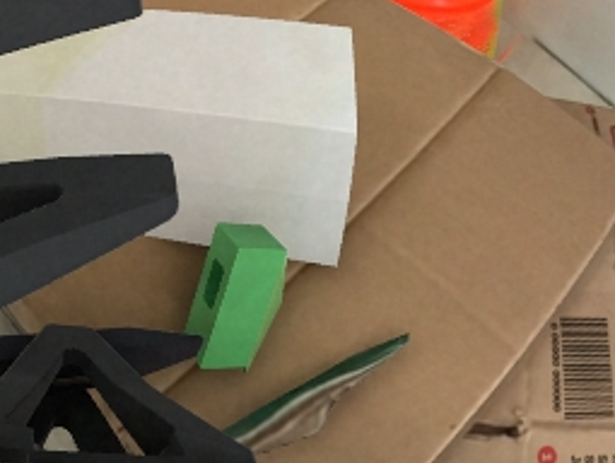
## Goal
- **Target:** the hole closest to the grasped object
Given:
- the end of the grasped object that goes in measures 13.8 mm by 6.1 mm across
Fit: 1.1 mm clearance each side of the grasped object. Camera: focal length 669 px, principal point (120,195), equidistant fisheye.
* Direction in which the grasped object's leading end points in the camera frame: [0.91, -0.02, 0.40]
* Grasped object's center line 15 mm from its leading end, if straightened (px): (157,345)
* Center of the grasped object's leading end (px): (200,345)
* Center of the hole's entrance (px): (213,284)
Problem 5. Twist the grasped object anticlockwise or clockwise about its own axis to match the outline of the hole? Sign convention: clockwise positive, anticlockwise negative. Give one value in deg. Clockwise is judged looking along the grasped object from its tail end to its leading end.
-11
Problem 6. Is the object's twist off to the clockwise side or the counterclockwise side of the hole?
clockwise
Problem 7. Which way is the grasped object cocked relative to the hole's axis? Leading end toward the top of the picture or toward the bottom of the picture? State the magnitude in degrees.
7° up
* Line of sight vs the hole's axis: 62°
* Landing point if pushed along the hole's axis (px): (213,345)
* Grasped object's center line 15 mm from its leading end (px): (159,351)
